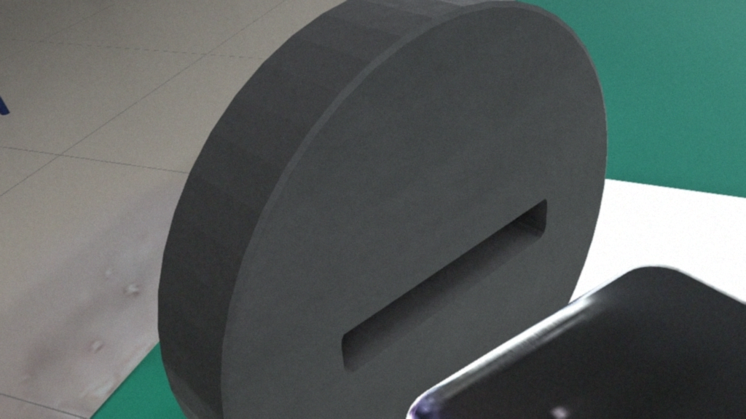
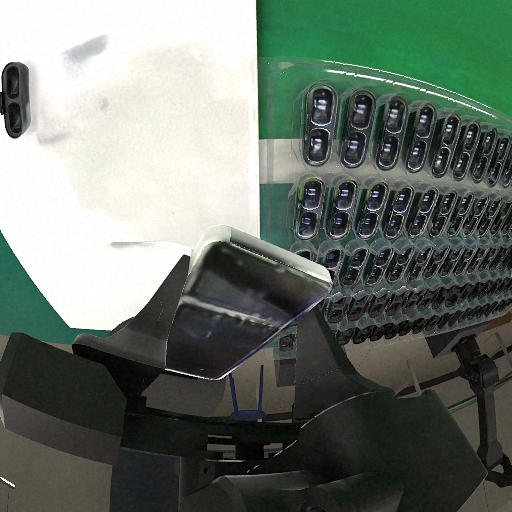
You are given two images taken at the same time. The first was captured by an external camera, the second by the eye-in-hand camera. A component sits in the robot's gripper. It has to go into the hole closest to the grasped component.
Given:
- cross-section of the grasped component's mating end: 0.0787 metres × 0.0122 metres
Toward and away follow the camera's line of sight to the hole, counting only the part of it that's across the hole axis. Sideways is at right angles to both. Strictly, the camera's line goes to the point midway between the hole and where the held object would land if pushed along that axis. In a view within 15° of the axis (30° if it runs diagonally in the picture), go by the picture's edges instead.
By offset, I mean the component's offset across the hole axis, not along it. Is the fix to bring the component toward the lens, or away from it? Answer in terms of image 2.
Away from the lens, 7.1 mm.

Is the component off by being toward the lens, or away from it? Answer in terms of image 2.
Toward the lens, 7.1 mm.

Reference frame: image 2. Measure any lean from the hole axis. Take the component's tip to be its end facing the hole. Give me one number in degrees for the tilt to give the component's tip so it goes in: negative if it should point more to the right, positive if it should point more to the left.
-7°

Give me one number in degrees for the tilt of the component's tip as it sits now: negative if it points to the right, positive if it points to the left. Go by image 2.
+7°

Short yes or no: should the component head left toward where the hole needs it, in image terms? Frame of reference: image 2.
Yes

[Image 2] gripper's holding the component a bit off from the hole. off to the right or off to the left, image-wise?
to the right

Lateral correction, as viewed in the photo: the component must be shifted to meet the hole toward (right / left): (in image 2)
Left
